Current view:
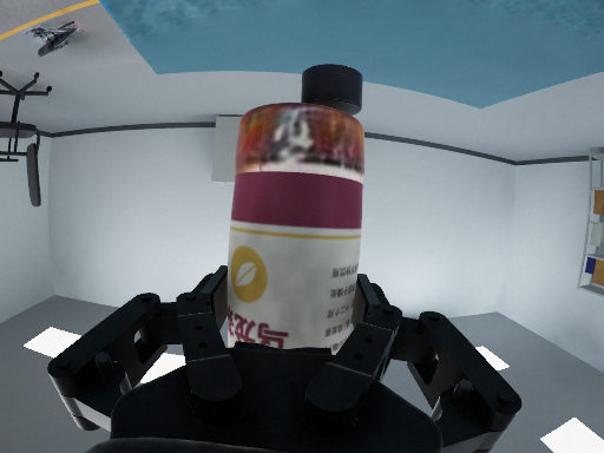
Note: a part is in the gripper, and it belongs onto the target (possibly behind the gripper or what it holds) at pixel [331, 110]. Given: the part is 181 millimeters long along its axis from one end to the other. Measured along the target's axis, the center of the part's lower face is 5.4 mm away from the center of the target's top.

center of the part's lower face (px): (302, 121)
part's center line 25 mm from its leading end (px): (298, 168)
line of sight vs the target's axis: 73°
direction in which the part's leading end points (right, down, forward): [0.07, -1.00, -0.05]
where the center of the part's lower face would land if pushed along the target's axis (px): (302, 111)

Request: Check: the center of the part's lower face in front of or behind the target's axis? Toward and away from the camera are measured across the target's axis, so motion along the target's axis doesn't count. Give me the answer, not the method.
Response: behind

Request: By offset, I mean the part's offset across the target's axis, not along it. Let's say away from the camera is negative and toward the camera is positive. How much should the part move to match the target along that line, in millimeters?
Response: +5.0 mm

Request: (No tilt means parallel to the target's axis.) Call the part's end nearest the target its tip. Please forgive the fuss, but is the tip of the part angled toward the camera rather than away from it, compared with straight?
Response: No

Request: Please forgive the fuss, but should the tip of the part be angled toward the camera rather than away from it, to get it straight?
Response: Yes

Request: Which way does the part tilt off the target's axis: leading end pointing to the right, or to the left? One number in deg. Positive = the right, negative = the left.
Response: +1
